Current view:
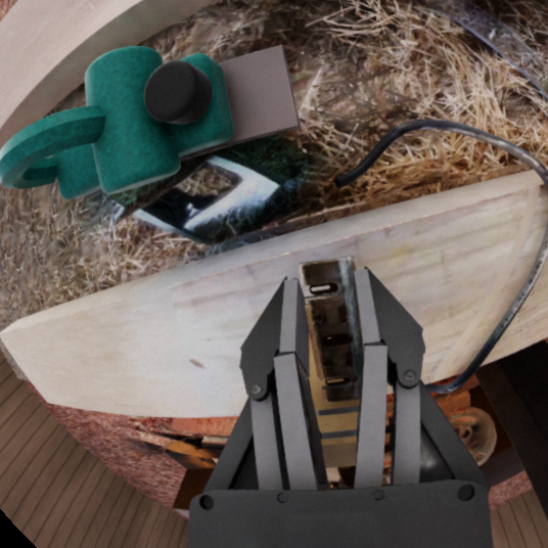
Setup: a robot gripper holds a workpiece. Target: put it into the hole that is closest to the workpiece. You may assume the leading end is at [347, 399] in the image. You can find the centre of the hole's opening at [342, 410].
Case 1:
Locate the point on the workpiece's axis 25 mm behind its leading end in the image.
[342, 363]
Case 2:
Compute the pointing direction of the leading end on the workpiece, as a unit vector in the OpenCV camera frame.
[0.15, 0.98, 0.13]
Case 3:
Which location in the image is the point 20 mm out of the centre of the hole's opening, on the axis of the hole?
[338, 388]
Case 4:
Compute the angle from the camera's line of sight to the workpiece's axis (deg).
51
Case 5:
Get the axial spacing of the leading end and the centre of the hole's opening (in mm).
9
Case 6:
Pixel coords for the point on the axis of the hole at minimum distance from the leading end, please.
[340, 401]
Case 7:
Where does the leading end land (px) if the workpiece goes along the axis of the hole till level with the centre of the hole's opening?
[349, 408]
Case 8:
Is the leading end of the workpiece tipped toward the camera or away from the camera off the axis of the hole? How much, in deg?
10° toward
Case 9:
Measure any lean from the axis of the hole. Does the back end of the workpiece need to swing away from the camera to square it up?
No
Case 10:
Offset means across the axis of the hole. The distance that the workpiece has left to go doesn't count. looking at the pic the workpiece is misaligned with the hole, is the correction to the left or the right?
to the left
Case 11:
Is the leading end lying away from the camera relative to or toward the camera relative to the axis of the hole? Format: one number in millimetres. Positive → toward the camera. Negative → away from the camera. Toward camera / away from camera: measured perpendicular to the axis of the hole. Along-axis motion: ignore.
-1
